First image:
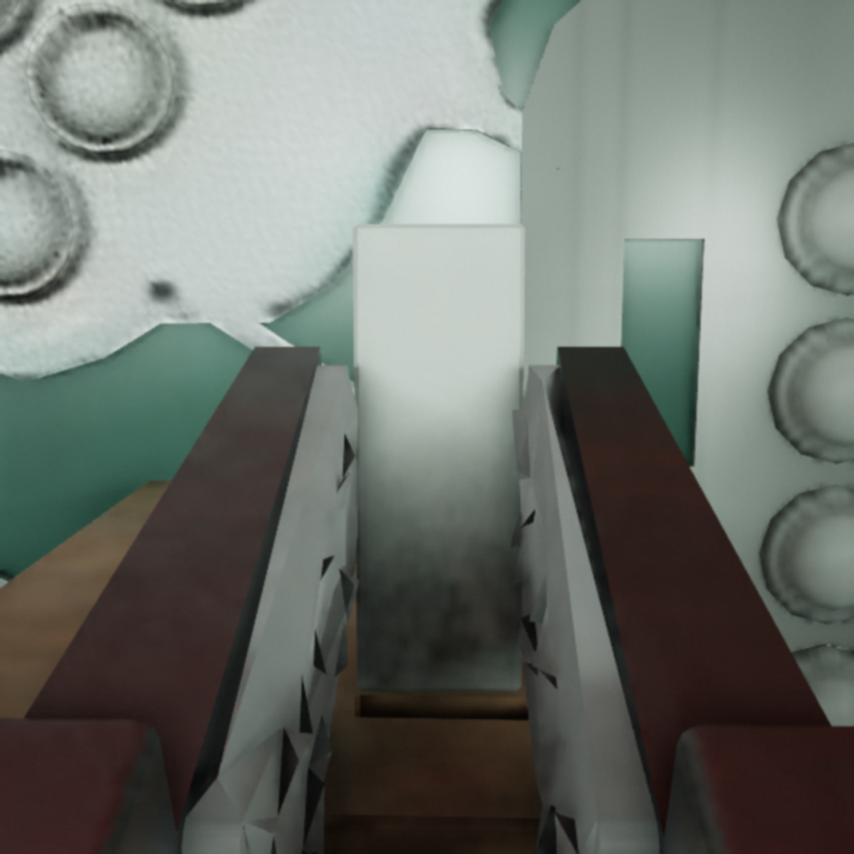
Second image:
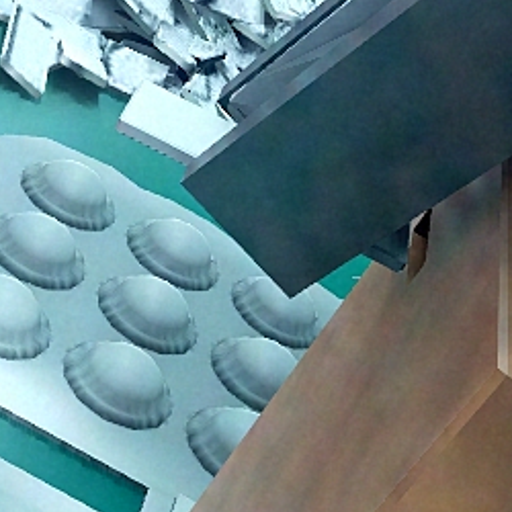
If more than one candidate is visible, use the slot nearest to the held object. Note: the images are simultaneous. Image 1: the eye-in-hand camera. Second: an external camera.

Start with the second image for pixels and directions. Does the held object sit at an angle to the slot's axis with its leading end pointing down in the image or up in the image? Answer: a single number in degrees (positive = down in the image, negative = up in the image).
-3
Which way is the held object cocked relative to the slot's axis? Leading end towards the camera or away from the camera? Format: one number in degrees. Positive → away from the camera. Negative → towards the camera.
0
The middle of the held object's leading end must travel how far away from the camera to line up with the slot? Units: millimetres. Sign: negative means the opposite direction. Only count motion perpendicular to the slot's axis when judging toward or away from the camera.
0.6
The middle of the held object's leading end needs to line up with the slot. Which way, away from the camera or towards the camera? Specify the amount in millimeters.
away, 0.6 mm
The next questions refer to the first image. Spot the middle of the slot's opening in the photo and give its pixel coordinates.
(449, 707)
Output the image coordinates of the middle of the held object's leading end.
(439, 688)
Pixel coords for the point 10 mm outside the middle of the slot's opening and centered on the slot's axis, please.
(450, 569)
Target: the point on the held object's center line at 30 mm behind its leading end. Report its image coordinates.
(438, 255)
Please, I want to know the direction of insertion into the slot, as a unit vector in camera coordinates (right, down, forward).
[-0.01, 0.99, 0.16]
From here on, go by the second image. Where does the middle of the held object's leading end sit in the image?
(406, 243)
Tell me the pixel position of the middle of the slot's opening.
(418, 245)
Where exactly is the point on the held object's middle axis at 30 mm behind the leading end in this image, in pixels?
(146, 111)
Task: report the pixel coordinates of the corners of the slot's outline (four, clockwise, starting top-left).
(432, 203), (425, 263), (404, 290), (412, 229)
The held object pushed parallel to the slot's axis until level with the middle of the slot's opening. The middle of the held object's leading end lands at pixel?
(417, 250)
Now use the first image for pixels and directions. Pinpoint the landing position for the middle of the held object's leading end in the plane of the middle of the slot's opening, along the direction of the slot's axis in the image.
(438, 706)
